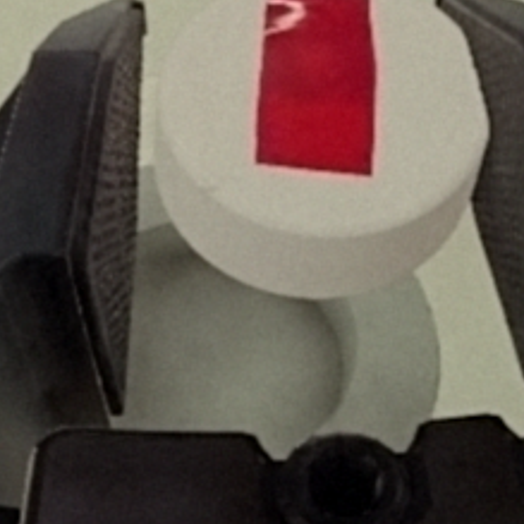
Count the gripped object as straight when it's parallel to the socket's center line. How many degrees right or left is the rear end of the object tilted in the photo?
4° left.

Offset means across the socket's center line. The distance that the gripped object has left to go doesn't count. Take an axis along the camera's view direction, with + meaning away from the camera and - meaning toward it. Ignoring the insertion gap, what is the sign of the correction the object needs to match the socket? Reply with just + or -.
-

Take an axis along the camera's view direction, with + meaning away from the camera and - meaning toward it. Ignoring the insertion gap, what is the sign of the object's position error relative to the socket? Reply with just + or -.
+

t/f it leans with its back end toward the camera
true

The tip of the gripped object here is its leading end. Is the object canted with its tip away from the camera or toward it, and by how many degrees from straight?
Tip away from the camera, 8°

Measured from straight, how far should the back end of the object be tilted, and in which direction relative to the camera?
8°, away from the camera

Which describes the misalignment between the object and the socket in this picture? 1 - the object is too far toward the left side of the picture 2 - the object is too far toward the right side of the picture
2

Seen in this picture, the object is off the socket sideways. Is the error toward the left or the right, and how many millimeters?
Toward the right, 8.1 mm
